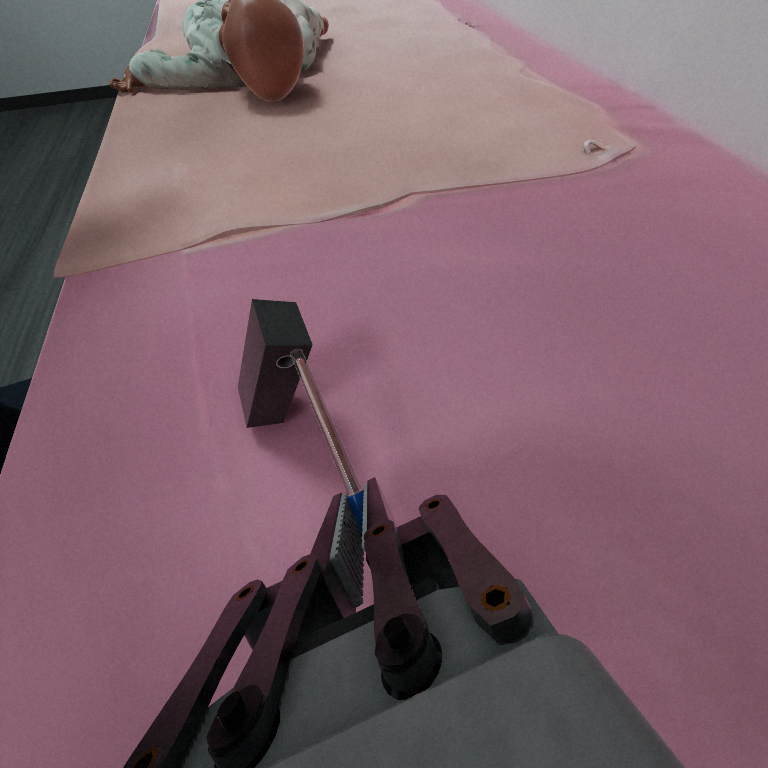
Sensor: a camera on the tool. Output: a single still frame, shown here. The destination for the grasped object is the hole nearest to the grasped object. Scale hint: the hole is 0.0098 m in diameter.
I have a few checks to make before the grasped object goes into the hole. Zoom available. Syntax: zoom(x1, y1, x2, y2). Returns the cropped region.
zoom(250, 300, 350, 400)
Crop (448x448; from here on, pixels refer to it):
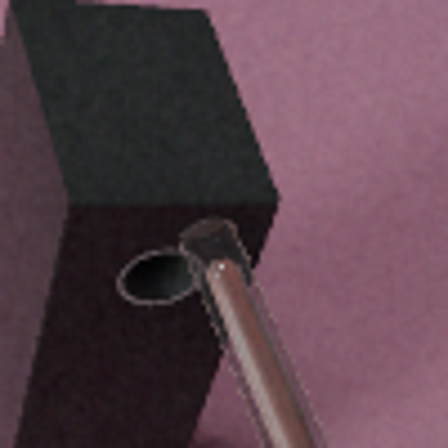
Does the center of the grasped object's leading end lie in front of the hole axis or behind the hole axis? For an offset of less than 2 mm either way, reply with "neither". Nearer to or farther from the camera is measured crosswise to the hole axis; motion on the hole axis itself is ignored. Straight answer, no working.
in front
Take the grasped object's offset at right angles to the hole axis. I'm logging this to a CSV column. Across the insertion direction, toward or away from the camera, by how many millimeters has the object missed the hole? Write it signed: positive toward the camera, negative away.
10.0
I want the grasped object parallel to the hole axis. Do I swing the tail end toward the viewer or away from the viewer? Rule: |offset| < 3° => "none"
toward
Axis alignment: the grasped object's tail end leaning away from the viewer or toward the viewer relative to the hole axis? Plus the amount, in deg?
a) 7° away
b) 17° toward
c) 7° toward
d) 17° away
d
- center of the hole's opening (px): [161, 277]
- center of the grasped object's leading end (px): [204, 228]
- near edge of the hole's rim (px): [153, 255]
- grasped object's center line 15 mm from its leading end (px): [249, 334]
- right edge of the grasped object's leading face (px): [230, 219]
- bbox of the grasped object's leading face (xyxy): [178, 214, 230, 241]
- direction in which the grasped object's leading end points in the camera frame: [-0.42, -0.89, 0.18]
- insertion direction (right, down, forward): [-0.39, -0.79, 0.47]
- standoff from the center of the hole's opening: 2.3 mm
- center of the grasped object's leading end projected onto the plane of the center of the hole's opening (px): [199, 214]
